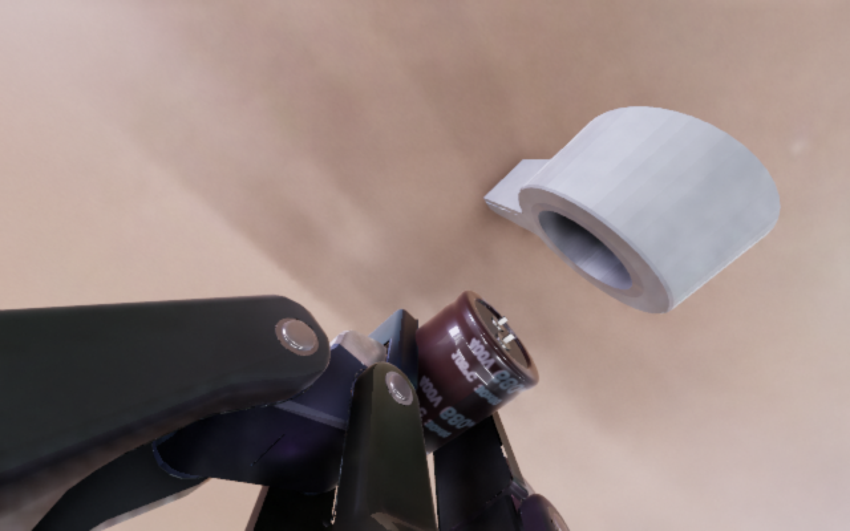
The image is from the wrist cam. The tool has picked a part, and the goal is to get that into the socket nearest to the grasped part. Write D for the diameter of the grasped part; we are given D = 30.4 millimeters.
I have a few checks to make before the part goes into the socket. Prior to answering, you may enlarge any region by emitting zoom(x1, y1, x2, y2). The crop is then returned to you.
zoom(390, 131, 790, 531)
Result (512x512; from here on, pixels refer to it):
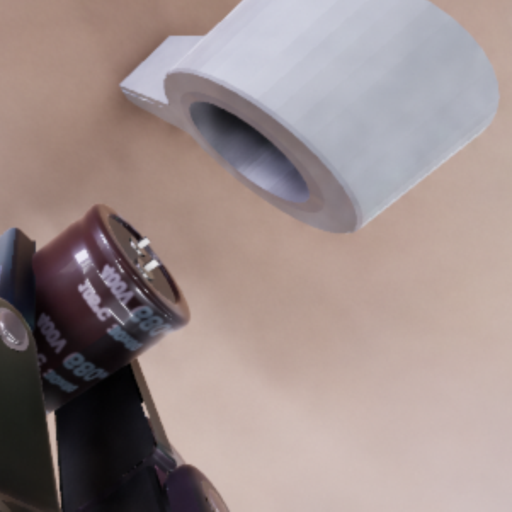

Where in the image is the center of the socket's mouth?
(242, 151)

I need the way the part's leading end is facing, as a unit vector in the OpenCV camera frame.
[0.71, -0.65, -0.27]

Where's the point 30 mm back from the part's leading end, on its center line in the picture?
(52, 323)

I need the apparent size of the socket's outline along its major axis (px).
151 px

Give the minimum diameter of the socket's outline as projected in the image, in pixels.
44 px

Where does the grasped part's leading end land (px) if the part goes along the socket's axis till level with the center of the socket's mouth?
(261, 153)

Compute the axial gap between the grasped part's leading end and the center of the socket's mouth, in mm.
29.3 mm

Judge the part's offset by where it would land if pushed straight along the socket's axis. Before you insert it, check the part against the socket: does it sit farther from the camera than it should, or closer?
Closer

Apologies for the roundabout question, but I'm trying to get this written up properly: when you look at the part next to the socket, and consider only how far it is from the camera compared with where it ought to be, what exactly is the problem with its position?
It's too close to the camera

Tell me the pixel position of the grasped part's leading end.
(152, 248)

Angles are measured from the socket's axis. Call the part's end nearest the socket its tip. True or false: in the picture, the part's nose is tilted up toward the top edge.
False

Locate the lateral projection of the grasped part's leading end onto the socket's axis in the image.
(144, 237)

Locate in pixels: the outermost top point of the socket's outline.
(189, 107)

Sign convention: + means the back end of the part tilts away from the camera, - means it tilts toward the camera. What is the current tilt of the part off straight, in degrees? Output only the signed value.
+7

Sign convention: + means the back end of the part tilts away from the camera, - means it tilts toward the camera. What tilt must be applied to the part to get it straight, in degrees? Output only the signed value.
-7

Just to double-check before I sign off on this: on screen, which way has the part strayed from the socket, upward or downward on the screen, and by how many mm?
Downward, 2.9 mm

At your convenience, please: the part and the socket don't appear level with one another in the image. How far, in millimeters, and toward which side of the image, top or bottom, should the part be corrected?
Toward the top, 2.9 mm
